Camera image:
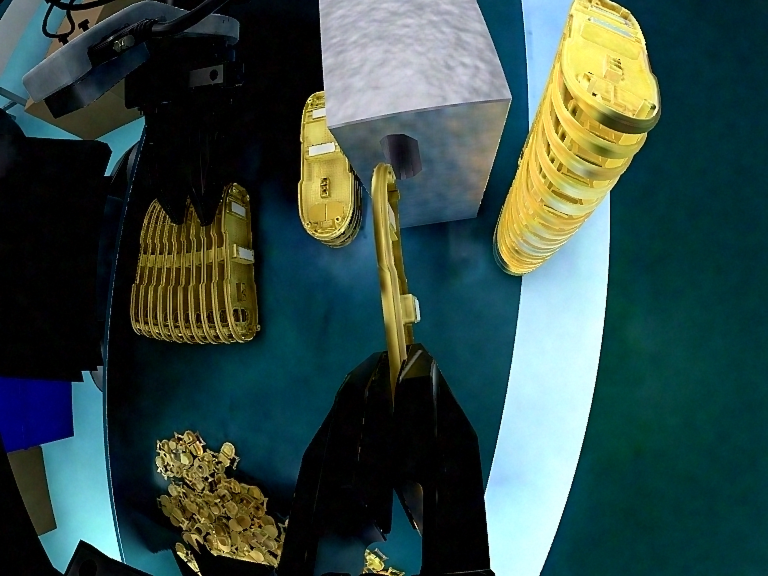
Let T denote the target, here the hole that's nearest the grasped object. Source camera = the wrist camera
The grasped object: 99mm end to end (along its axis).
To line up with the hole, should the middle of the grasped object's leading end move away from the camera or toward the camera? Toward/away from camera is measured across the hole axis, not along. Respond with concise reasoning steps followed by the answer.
Leading end at [384, 168], hole at [403, 158]
Gap along the axis ≈ 3.6 mm
Pushed straight in, it lands at [383, 159]
Its miss has a component of 2.7 px toward the camera
Scale that way ≈ 1.26 px/mm
Offset = 2.7 / 1.26 = 2.1 mm
=> away
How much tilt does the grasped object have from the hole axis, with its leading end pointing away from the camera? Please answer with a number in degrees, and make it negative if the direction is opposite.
-1
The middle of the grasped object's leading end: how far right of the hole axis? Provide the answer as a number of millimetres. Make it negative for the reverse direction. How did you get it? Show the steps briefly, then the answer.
Leading end at [384, 168], hole at [403, 158]
Gap along the axis ≈ 3.6 mm
Pushed straight in, it lands at [383, 159]
Its miss has a component of 20.2 px left
Scale that way ≈ 3.0 px/mm
Offset = 20.2 / 3.0 = 6.7 mm
=> -6.7
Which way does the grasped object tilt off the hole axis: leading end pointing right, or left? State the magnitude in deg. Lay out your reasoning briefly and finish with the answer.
Leading end at [384, 168]
50 mm back along its center line: [403, 322]
If it were straight, that would be at [404, 322]
The difference has a component of 1.3 px left
At about 3.28 px/mm, that's 1.3 / 3.28 = 0.4 mm
Its rear end leans asin(0.4 / 50) = 0° that way
=> 0°
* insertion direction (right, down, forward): [-0.12, -0.99, 0.10]
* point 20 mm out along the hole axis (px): [412, 214]
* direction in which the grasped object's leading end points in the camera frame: [-0.11, -0.99, 0.09]
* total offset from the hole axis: 7.1 mm
